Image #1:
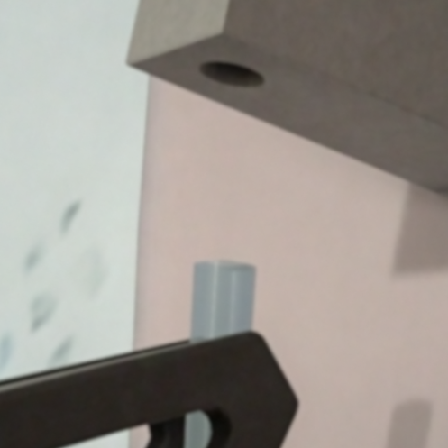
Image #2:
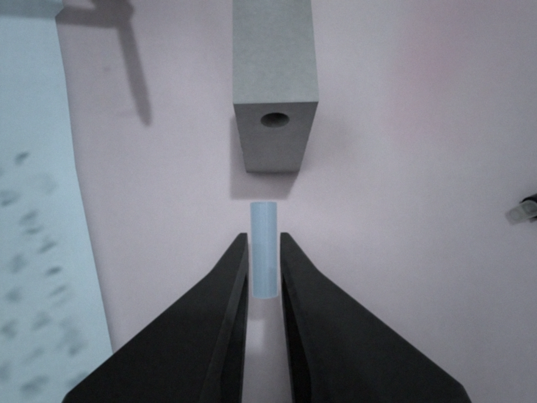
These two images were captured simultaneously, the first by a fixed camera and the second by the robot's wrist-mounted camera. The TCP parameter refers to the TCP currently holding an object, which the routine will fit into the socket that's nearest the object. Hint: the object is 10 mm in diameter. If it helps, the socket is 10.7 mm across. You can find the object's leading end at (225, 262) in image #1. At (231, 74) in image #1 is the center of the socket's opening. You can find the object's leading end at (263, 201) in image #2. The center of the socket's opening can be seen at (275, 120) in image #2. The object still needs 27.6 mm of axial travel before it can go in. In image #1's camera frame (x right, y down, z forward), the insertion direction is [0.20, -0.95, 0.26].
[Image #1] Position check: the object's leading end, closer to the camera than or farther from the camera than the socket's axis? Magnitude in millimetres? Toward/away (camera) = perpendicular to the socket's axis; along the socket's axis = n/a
9 mm farther
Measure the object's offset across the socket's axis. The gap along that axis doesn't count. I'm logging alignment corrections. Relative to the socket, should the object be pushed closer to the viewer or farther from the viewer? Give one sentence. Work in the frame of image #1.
It should be pushed closer to the viewer.
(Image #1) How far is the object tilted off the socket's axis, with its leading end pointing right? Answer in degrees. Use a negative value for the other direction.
-9
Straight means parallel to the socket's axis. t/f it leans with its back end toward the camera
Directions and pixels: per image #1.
false
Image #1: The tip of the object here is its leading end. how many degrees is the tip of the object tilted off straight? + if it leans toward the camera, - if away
+6°
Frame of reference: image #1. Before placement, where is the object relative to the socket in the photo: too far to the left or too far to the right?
It's too far to the right.
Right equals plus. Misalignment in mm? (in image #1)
5 mm
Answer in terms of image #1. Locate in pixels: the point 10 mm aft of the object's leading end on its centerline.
(221, 325)
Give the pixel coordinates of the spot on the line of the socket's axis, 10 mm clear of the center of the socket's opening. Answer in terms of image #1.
(219, 134)
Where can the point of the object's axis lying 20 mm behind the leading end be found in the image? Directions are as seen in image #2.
(264, 256)
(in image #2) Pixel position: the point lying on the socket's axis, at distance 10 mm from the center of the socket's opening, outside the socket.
(276, 145)
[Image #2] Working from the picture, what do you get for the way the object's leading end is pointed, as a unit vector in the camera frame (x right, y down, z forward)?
[-0.02, -1.00, 0.09]
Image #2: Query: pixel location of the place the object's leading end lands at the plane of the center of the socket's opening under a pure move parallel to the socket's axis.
(261, 132)
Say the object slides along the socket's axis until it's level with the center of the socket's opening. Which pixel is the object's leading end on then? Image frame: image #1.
(259, 99)
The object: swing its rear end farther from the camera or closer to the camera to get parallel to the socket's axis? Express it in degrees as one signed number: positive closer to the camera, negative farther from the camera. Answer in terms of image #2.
10
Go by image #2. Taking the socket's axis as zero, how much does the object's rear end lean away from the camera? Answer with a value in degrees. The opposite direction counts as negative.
10
